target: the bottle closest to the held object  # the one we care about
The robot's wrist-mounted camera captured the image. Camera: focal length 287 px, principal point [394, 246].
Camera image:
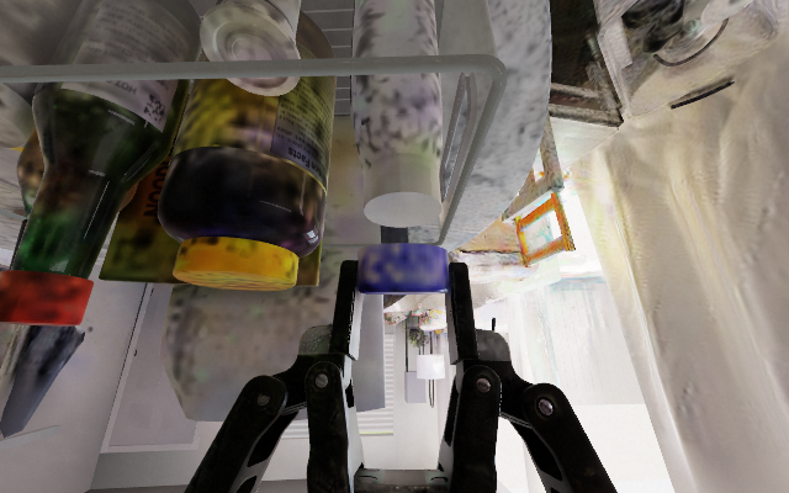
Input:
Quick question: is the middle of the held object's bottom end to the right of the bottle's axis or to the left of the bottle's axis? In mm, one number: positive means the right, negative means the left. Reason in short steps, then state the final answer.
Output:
Leading end at [402, 251], bottle at [402, 212]
Gap along the axis ≈ 18.7 mm
Pushed straight on, it lands at [402, 212]
Its miss has a component of 0.2 px to the left
Scale that way ≈ 2.22 px/mm
Offset = 0.2 / 2.22 = 0.1 mm
Answer: -0.1
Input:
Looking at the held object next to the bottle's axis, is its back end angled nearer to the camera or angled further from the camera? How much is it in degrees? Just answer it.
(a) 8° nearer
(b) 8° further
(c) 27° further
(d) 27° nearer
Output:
b
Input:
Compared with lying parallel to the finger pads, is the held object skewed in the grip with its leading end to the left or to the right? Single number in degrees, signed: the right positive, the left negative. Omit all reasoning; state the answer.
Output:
-1
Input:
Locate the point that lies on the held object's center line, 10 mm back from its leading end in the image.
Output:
[402, 275]
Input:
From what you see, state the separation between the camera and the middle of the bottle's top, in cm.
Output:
13.0 cm
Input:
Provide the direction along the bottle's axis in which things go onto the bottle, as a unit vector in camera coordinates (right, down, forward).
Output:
[0.00, -0.95, 0.33]
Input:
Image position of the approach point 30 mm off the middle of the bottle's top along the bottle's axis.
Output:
[403, 277]
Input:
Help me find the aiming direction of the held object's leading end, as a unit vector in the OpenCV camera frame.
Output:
[0.00, -0.98, 0.19]
